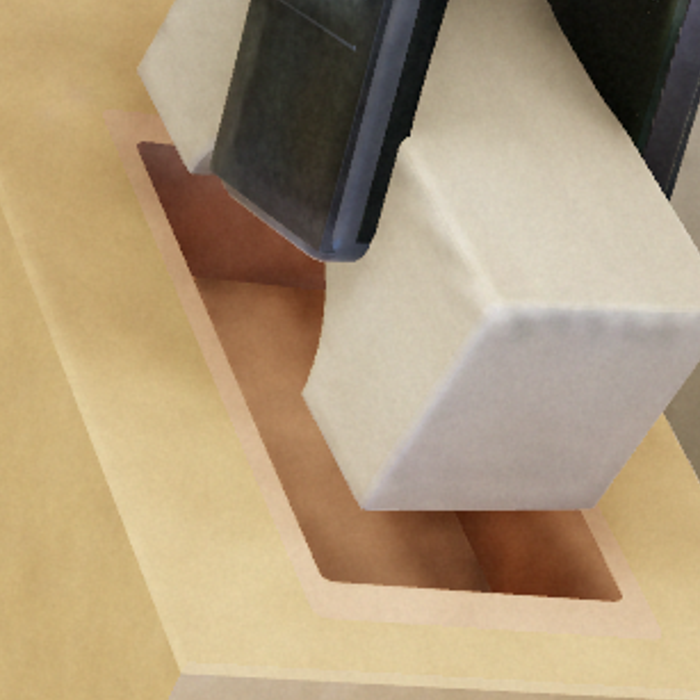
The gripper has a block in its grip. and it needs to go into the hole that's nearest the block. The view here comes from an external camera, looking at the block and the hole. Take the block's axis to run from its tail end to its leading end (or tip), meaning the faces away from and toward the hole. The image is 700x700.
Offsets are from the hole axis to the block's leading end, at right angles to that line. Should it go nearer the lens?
Yes
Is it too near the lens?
No
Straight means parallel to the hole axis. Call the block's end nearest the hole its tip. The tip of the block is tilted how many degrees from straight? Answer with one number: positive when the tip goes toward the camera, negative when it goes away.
-3°
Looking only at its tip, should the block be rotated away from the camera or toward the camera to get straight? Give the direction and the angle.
Toward the camera, 3°
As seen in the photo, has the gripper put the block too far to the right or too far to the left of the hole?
It has put it too far to the left.
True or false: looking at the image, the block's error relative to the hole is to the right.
False
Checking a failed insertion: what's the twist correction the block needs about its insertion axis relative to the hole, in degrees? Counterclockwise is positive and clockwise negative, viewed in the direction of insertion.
-8°
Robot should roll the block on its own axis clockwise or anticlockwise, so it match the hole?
clockwise
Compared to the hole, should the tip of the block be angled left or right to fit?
Right.
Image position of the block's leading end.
(358, 286)
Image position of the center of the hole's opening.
(371, 363)
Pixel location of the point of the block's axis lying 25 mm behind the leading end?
(470, 110)
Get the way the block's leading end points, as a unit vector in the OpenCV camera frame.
[-0.44, 0.67, 0.60]
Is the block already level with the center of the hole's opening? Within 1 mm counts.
no
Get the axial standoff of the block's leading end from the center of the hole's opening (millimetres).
6.2 mm
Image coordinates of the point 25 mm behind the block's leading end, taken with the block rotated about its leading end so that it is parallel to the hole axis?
(456, 95)
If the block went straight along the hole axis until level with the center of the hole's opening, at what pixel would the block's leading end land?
(335, 332)
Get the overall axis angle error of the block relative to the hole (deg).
5°
